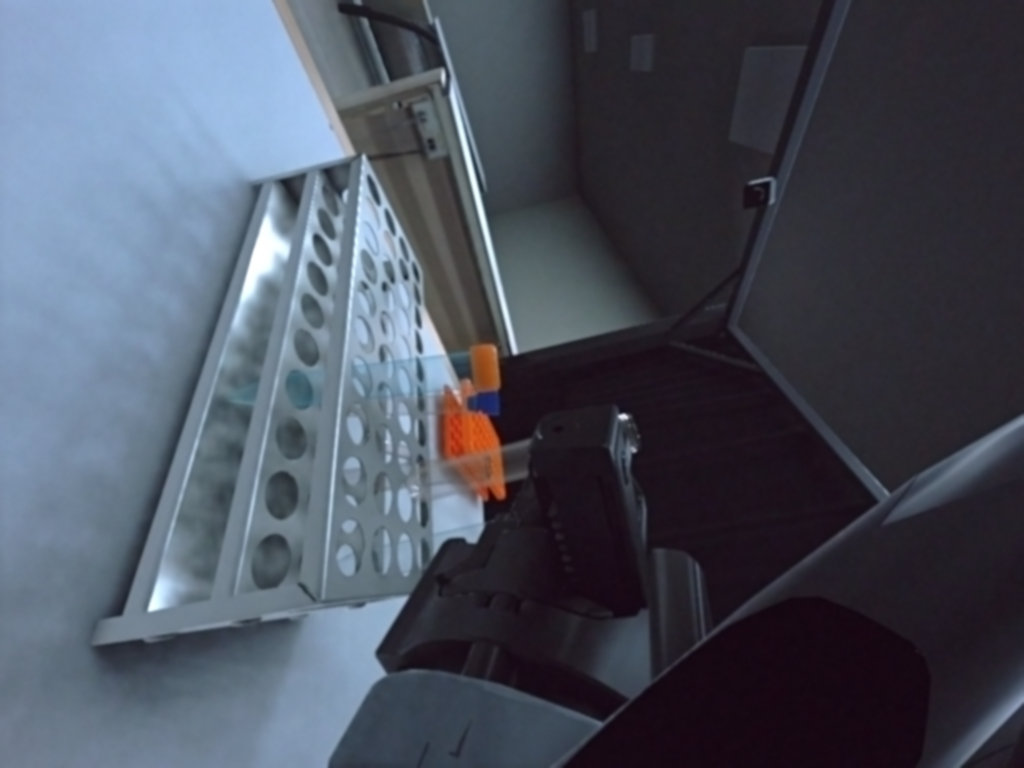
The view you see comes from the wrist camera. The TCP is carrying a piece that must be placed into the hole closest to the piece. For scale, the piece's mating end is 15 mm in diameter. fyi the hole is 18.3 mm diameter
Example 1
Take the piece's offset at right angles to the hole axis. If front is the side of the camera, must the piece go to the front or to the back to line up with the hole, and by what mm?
To the front, 2 mm.

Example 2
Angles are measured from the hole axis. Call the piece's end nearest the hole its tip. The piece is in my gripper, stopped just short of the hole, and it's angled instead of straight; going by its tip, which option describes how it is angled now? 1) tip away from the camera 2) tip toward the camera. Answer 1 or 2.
1

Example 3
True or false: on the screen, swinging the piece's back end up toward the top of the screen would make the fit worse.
True
